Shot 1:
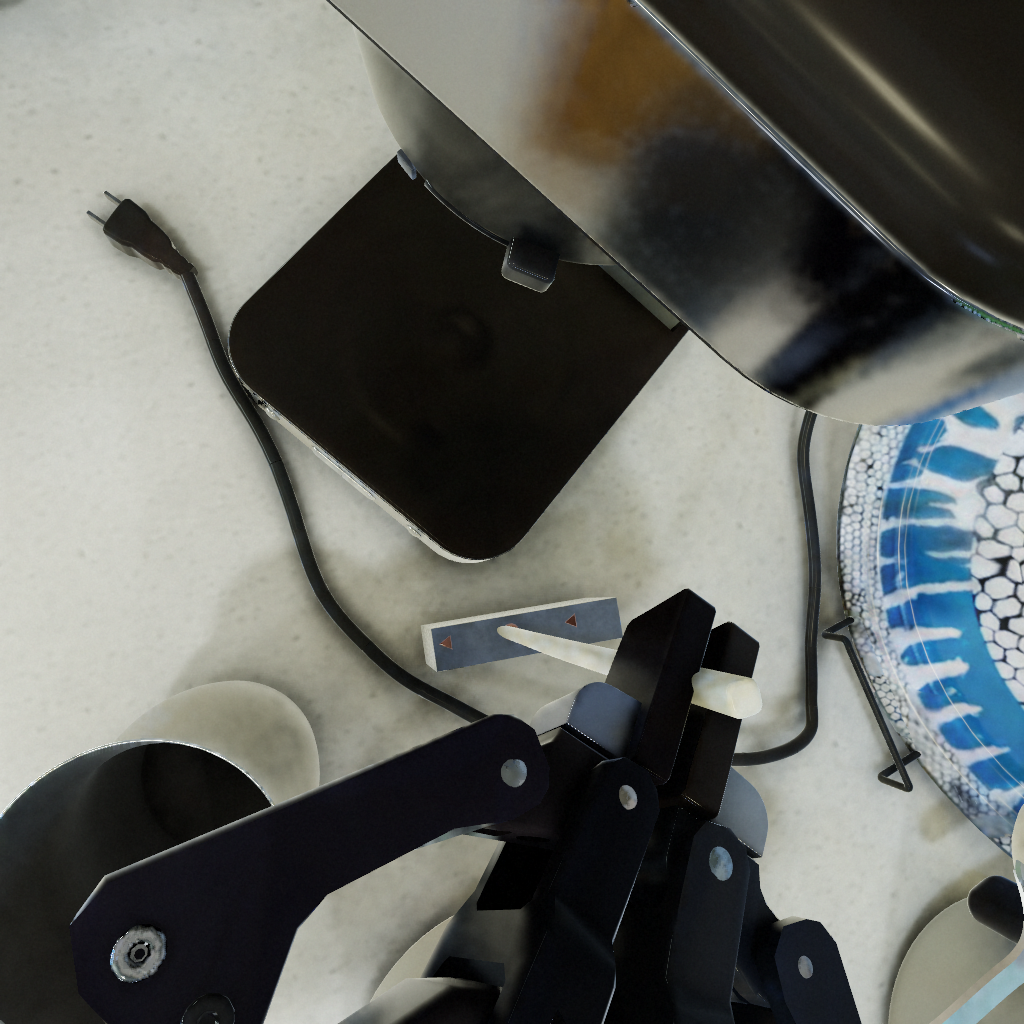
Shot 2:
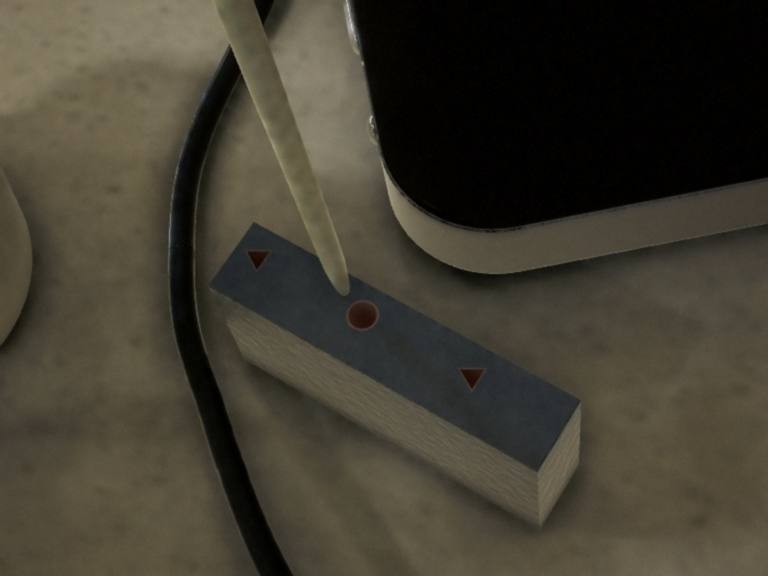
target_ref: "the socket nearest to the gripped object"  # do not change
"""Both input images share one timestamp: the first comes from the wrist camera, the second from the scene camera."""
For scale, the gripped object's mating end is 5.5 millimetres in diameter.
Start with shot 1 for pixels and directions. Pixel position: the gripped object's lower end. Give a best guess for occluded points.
(499, 629)

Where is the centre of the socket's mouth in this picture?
(511, 631)

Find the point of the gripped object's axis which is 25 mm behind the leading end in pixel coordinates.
(509, 632)

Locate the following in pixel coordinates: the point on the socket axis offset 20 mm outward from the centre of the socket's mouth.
(521, 633)

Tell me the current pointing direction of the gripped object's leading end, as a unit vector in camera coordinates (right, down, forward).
[-0.19, 0.11, 0.97]

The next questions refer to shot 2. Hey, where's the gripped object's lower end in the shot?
(344, 292)

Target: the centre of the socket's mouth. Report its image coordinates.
(362, 315)

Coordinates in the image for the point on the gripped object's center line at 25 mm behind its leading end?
(327, 246)

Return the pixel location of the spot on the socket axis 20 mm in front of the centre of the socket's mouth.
(352, 281)

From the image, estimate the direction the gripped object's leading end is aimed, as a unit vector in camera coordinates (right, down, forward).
[0.13, 0.41, 0.90]

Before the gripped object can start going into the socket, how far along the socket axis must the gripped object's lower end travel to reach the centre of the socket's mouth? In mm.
3.0 mm

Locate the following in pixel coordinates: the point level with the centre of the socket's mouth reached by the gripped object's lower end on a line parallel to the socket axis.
(346, 297)

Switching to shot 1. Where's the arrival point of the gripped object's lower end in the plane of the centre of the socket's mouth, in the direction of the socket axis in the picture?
(498, 629)

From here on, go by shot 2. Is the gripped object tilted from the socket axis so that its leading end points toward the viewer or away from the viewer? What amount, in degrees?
1° toward

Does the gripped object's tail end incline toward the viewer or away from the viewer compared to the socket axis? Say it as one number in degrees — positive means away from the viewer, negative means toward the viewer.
+1

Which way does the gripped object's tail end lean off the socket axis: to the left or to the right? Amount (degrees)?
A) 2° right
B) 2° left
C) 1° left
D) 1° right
B

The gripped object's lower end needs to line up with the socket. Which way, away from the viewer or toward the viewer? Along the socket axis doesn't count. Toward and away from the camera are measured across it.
Toward

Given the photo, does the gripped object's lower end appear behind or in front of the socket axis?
Behind

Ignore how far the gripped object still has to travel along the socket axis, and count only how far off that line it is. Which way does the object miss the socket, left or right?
left

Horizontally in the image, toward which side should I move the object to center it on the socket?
The right.

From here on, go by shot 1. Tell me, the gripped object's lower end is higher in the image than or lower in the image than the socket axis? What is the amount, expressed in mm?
1.0 mm higher

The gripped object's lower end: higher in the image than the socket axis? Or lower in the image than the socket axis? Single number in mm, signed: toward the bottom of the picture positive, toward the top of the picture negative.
-1.0

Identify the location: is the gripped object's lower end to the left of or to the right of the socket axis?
Left

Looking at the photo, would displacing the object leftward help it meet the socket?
No
